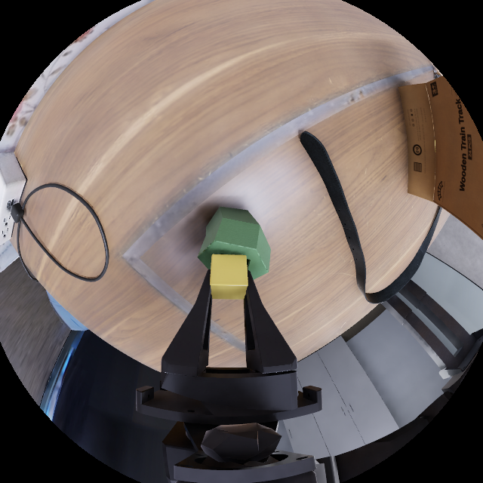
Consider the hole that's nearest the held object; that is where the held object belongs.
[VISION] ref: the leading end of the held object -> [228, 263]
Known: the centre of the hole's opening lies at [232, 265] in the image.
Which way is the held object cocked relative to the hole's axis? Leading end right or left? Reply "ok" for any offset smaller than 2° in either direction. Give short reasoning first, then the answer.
Leading end at [228, 263]
20 mm back along its center line: [228, 285]
If it were straight, that would be at [223, 284]
The difference has a component of 5.5 px right
At about 1.32 px/mm, that's 5.5 / 1.32 = 4.2 mm
Its back end leans asin(4.2 / 20) = 12° that way, so its leading end points left
Answer: left
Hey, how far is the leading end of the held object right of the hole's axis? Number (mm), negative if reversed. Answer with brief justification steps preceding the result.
Leading end at [228, 263], hole at [232, 265]
Gap along the axis ≈ 3.8 mm
Pushed straight in, it lands at [229, 259]
Its miss has a component of 4.1 px left
Scale that way ≈ 1.18 px/mm
Offset = 4.1 / 1.18 = 3.5 mm
Answer: -3.5
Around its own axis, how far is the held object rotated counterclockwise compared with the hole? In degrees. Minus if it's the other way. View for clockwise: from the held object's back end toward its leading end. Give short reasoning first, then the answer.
Across its leading end, its midline runs from [212, 263] to [244, 263]
Matched to the hole, that would run from [212, 262] to [244, 264]
So it's rolled about 1° counterclockwise
Answer: 1
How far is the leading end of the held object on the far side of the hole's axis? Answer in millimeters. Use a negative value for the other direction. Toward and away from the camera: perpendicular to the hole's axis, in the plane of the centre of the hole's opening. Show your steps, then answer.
Leading end at [228, 263], hole at [232, 265]
Gap along the axis ≈ 3.8 mm
Pushed straight in, it lands at [229, 259]
Its miss has a component of 4.7 px closer to the camera
Scale that way ≈ 0.65 px/mm
Offset = 4.7 / 0.65 = 7.2 mm
Answer: -7.2
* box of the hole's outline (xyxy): [216, 252, 250, 276]
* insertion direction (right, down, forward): [0.17, -0.74, 0.65]
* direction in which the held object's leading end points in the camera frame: [-0.04, -0.77, 0.64]
